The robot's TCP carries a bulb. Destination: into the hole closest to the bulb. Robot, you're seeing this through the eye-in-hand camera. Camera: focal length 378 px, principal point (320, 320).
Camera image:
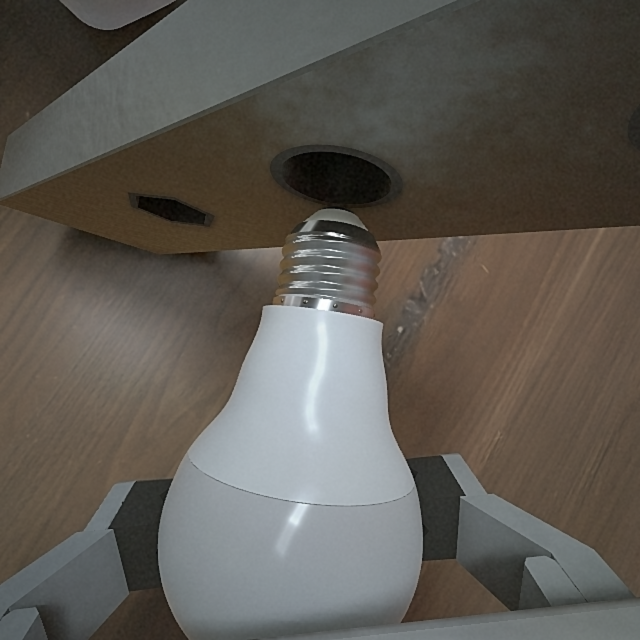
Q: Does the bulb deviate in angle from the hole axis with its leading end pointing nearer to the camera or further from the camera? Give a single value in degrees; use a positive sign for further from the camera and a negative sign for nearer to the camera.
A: 0

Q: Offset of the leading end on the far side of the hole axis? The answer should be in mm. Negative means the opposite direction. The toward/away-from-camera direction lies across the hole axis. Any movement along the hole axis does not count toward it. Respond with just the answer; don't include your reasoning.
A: 4

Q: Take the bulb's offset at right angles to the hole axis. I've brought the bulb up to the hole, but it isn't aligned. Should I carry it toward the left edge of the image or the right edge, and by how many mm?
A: The left edge, 2 mm

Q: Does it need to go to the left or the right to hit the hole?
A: left

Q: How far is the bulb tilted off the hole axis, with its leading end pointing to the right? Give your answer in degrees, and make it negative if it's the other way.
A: 0

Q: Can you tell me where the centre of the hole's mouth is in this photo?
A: (335, 181)

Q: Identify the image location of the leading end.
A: (338, 209)

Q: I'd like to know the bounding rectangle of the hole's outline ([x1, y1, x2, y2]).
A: [280, 151, 391, 204]

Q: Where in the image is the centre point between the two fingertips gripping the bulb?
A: (293, 485)

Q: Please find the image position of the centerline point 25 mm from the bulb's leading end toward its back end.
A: (324, 305)

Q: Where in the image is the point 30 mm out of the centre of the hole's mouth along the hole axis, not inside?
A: (317, 301)

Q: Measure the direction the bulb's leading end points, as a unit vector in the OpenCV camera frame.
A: [0.14, -0.99, 0.08]

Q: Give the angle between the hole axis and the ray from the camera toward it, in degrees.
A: 65

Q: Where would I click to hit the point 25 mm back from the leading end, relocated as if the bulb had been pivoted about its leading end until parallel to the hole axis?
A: (323, 305)

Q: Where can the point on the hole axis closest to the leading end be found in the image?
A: (332, 203)

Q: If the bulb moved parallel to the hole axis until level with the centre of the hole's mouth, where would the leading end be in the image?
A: (341, 189)
